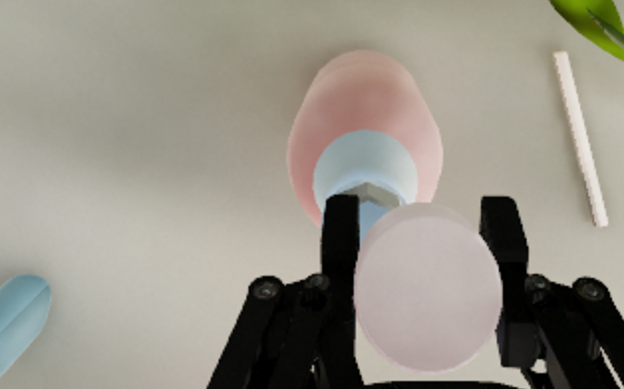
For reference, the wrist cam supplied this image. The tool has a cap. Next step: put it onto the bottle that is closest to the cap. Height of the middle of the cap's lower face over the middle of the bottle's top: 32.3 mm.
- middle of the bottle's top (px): (366, 242)
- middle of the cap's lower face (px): (423, 273)
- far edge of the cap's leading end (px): (432, 347)
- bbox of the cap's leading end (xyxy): [355, 201, 490, 347]
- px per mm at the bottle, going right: 3.8
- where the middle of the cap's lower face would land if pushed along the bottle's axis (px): (412, 223)
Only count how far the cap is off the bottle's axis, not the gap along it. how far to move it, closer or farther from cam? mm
farther, 3.4 mm
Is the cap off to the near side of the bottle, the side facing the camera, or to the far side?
near
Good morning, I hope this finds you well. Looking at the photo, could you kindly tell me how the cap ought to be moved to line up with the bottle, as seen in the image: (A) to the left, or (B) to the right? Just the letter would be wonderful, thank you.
A
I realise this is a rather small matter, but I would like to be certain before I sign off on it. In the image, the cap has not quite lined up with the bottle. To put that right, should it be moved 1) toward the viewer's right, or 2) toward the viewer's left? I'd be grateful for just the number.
2
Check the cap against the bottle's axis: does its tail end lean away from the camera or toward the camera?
toward
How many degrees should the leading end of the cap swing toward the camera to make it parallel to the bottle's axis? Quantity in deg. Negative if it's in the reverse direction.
+9
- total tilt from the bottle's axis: 9°
